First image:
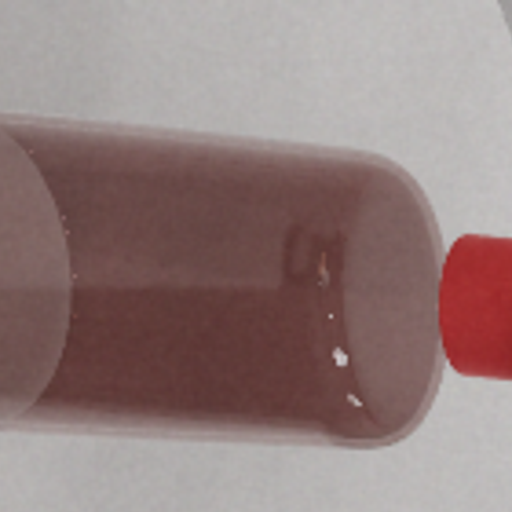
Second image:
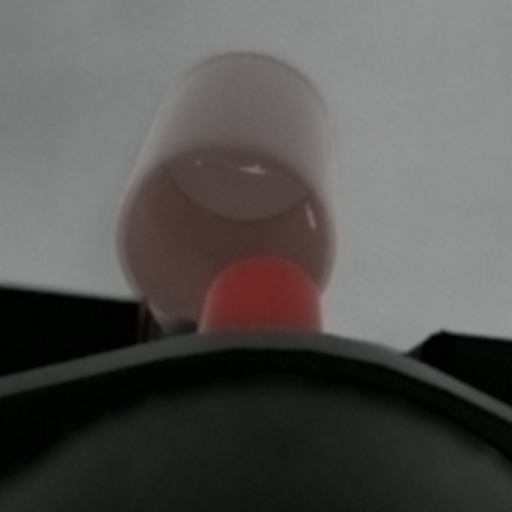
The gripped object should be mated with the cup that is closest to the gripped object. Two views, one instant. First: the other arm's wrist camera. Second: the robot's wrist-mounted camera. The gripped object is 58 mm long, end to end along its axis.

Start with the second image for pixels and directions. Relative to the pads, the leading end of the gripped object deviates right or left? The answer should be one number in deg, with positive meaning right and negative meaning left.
0
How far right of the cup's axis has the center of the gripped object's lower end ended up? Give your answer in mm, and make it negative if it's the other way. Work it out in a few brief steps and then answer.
Leading end at (263, 307), cup at (224, 259)
Gap along the axis ≈ 17.6 mm
Pushed straight on, it lands at (265, 272)
Its miss has a component of 42.9 px right
Scale that way ≈ 3.8 px/mm
Offset = 42.9 / 3.8 = 11.3 mm
Final answer: 11.3
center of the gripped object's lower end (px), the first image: (464, 305)
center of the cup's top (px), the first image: (402, 306)
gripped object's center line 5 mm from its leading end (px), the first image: (488, 307)
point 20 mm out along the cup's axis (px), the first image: (496, 313)
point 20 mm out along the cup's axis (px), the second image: (217, 299)
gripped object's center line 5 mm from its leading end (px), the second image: (262, 318)
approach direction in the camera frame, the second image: [0.03, -0.51, 0.86]
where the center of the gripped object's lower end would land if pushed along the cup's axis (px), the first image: (378, 298)
